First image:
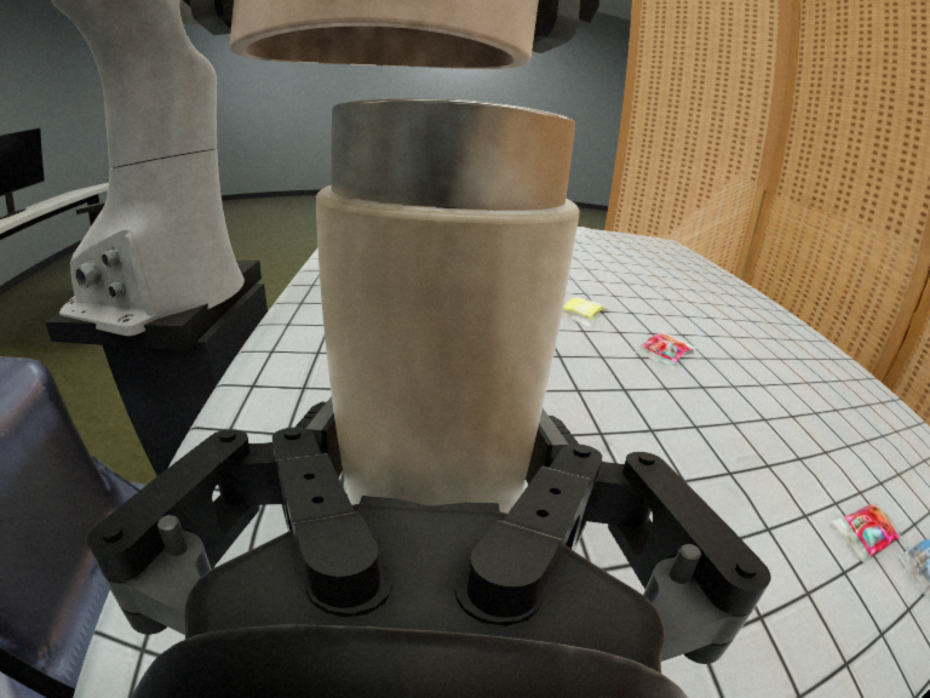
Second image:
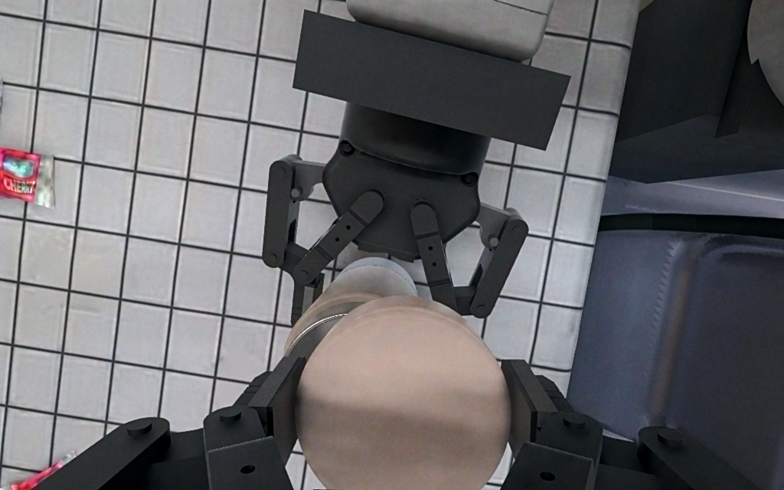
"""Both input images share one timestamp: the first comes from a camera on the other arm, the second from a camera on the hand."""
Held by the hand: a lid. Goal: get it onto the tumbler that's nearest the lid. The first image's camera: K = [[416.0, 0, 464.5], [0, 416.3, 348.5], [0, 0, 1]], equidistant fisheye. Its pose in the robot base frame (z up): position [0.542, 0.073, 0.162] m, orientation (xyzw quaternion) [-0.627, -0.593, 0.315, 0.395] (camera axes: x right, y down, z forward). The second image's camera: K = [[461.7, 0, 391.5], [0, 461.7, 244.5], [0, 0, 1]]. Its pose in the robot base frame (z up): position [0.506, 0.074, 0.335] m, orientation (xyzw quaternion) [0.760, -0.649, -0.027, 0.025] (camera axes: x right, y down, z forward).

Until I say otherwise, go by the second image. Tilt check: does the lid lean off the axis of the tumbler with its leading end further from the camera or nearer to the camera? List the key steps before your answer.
If it were straight, the lid would be seen about 21° from end-on
It's seen about 19° from end-on
Its rear end leans 21 - 19 = 2° nearer to the camera, so its leading end points further from the camera
Answer: further
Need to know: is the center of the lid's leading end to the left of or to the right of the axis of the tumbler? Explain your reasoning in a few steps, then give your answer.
Leading end at (403, 387), tumbler at (353, 386)
Gap along the axis ≈ 12.3 mm
Pushed straight on, it lands at (402, 374)
Its miss has a component of 47.7 px to the right
Scale that way ≈ 2.69 px/mm
Offset = 47.7 / 2.69 = 17.7 mm
Answer: right
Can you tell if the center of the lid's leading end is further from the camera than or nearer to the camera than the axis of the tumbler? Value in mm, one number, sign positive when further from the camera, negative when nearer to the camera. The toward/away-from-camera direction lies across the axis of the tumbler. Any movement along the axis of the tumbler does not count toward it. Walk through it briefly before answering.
The second image: leading end at (403, 387), tumbler at (353, 386)
The first image: leading end at (380, 51), tumbler at (454, 108)
Let g be the gap along the axis, d the offset away from the second image's camera, and s the offset to the right in the second image
s ≈ 17.7 mm
In the second image it looks -3.7 mm out along the axis: 0.37 g + 0.92 d - 0.12 s = -3.7
In the first image it looks 12.8 mm out along the axis: 1.0 g - 0.06 d + 0.01 s = 12.8
Solving: g = 12.2 mm, d = -6.6 mm
Answer: -6.6
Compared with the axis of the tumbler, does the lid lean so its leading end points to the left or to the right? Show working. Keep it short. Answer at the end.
Leading end at (403, 387)
20 mm back along its center line: (402, 409)
If it were straight, that would be at (404, 412)
The difference has a component of 2.0 px to the left
At about 3.32 px/mm, that's 2.0 / 3.32 = 0.6 mm
Its rear end leans asin(0.6 / 20) = 2° that way, so its leading end points to the right
Answer: right
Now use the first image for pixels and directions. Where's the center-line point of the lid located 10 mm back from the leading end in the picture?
(384, 9)
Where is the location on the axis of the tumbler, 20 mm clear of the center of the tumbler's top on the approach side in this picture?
(460, 30)
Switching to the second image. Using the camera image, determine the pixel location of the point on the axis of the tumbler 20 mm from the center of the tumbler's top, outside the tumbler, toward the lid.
(347, 409)
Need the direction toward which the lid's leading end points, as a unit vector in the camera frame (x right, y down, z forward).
[0.03, -0.02, 1.00]
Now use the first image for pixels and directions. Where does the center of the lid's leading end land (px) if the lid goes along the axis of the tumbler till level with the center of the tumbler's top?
(376, 104)
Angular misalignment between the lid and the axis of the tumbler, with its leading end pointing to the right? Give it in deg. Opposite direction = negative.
-2
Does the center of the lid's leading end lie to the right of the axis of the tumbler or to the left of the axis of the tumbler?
left
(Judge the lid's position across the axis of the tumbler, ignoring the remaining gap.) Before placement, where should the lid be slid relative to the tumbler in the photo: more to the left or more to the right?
It should be slid more to the right.
